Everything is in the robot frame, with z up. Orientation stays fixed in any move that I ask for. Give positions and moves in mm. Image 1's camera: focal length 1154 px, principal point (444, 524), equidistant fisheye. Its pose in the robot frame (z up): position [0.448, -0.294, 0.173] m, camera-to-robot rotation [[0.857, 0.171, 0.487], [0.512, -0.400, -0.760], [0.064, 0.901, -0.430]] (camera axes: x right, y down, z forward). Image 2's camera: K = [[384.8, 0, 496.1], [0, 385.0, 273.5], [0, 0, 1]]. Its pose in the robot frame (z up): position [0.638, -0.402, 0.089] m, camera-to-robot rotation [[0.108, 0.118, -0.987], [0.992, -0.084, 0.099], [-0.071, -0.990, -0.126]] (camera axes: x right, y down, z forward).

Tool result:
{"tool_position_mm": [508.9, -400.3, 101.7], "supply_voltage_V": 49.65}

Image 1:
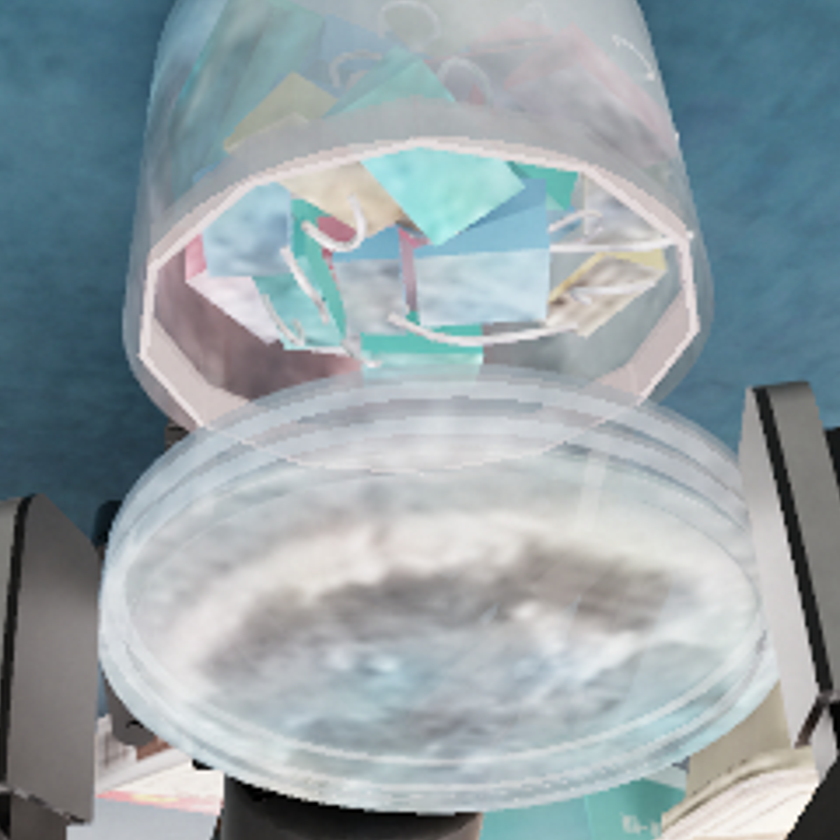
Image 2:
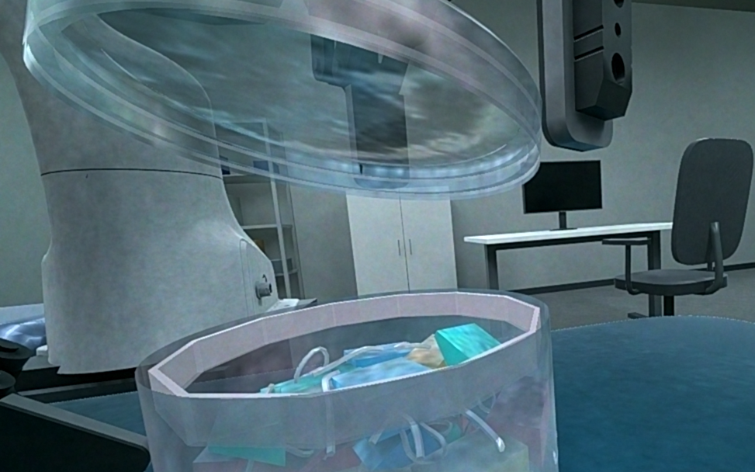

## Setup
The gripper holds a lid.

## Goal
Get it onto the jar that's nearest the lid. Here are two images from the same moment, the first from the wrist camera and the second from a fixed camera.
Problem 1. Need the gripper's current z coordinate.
101.7 mm
